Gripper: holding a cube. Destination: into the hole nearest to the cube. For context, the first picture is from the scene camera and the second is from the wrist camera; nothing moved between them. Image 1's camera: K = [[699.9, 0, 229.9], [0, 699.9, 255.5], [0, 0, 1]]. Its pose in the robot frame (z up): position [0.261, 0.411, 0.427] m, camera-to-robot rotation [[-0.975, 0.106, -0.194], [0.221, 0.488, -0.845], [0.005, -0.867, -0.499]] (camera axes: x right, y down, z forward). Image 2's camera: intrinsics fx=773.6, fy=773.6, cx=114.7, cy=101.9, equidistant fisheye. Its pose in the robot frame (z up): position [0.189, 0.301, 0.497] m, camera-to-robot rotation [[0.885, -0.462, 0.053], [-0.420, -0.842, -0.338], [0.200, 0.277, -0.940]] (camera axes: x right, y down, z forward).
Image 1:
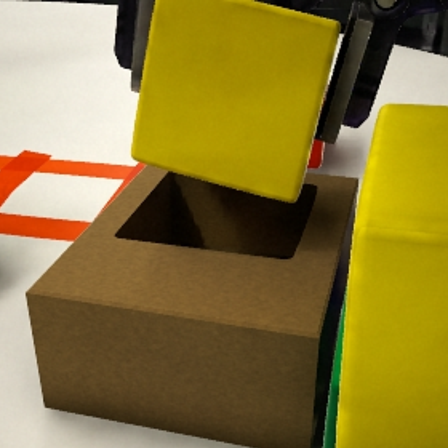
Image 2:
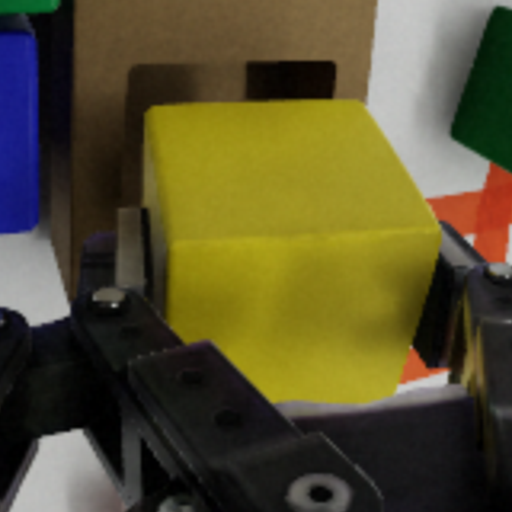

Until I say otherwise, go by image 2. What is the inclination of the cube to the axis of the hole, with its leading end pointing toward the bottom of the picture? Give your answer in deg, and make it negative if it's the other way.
-11.9
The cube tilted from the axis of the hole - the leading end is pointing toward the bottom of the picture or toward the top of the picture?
up
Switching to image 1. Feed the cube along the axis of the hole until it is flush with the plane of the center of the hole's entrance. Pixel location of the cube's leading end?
[225, 208]
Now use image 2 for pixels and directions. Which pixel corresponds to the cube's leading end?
[248, 191]
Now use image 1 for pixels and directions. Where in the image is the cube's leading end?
[225, 167]
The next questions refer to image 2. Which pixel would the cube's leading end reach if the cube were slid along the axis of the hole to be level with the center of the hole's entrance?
[228, 169]
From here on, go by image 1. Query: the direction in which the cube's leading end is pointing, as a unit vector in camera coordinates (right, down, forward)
[-0.23, 0.91, 0.34]
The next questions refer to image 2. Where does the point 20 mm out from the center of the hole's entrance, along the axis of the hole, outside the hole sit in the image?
[258, 197]
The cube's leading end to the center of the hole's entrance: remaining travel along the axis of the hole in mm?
14 mm
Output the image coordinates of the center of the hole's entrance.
[229, 166]
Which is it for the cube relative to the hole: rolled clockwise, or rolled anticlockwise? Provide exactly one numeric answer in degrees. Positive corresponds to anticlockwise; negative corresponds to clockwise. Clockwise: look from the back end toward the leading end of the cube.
4.0
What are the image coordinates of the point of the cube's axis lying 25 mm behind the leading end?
[266, 259]
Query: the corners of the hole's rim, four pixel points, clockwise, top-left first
[126, 62], [337, 60], [313, 253], [118, 270]
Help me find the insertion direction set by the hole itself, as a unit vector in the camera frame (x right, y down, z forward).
[-0.20, -0.28, 0.94]
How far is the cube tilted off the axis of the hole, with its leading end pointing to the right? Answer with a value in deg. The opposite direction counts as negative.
10.7
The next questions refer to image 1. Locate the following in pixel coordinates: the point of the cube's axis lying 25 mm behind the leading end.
[244, 88]
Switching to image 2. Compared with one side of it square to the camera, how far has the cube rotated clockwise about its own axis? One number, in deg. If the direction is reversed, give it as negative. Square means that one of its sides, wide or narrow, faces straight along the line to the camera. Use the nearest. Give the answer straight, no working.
16.9
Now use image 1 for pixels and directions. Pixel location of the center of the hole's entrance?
[223, 209]
